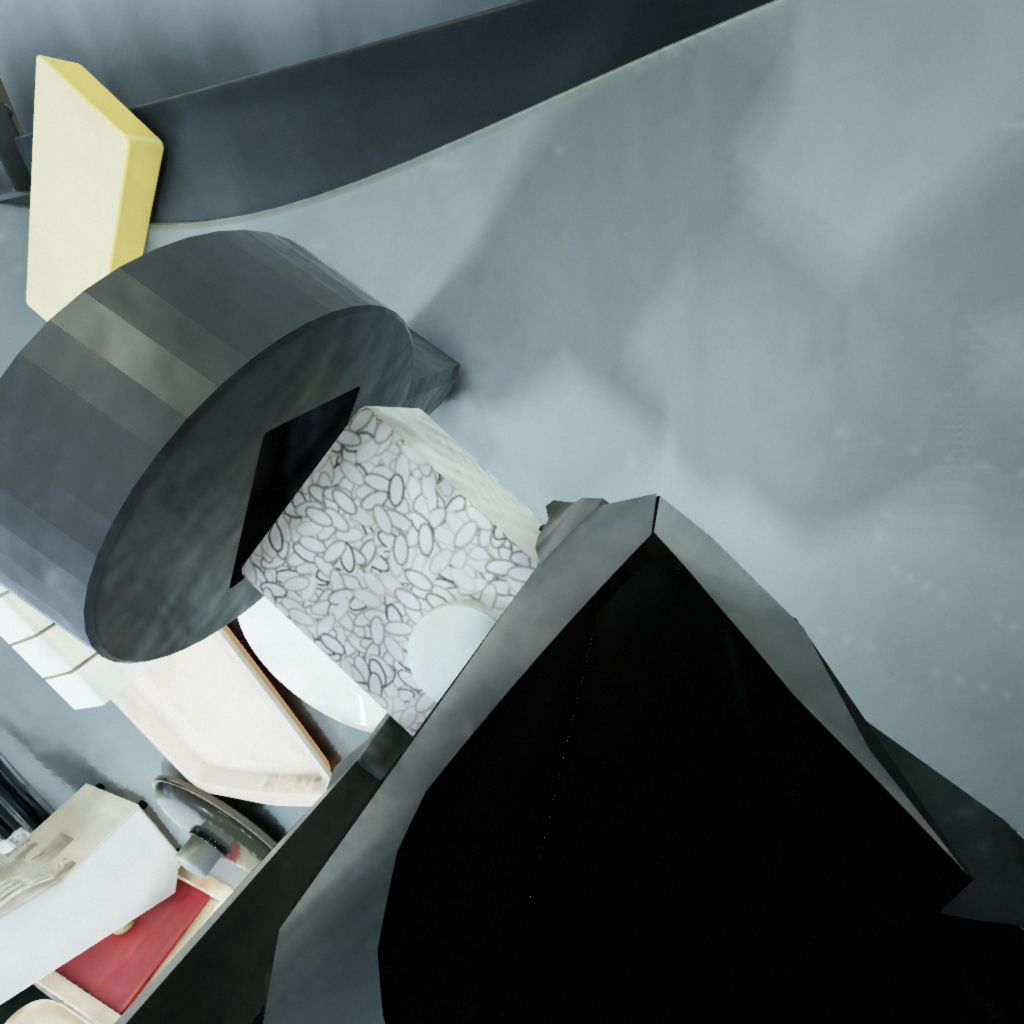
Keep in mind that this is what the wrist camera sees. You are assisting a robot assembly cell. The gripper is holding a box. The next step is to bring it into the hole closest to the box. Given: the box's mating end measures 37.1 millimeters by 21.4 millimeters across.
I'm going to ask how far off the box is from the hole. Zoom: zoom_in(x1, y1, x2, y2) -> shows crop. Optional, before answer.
zoom_in(90, 260, 600, 770)
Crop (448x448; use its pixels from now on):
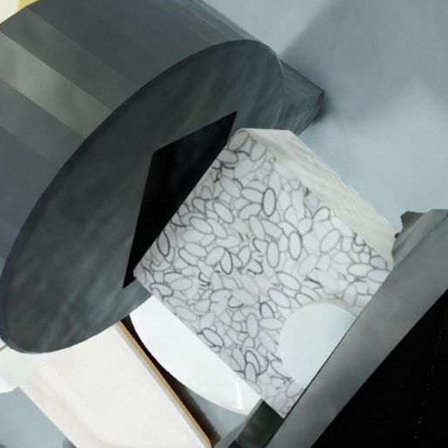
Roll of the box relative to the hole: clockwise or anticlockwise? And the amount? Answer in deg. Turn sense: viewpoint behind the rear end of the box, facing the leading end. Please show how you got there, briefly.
Across its leading end, its midline runs from (164, 259) to (266, 125)
Matched to the hole, that would run from (186, 247) to (246, 130)
So it's rolled about 21° clockwise
Answer: 21° clockwise
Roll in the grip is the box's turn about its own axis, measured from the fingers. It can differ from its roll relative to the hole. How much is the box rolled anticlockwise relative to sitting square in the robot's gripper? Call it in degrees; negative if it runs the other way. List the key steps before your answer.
Across its leading end, its midline runs from (164, 259) to (266, 125)
Square in the fingers, that would run from (170, 256) to (262, 126)
So it's rolled about 6° clockwise
Answer: -6
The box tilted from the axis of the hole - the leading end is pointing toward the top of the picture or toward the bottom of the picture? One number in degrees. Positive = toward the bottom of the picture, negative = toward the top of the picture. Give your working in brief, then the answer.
Leading end at (212, 196)
30 mm back along its center line: (320, 297)
If it were straight, that would be at (333, 281)
The difference has a component of 20.0 px toward the bottom of the picture
At about 5.04 px/mm, that's 20.0 / 5.04 = 4.0 mm
Its rear end leans asin(4.0 / 30) = 8° that way, so its leading end points toward the top of the picture
Answer: -8
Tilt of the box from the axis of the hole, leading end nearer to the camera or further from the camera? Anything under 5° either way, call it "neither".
neither
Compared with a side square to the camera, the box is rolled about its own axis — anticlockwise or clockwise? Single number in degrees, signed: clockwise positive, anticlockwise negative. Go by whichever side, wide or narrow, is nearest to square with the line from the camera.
-27
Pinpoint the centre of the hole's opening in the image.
(178, 202)
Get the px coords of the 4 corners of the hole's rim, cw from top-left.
(152, 151), (238, 110), (194, 234), (121, 290)
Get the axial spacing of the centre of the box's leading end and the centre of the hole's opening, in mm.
4.7
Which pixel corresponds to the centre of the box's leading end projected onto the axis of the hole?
(197, 216)
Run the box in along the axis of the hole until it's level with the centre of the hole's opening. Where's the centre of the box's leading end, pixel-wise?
(193, 182)
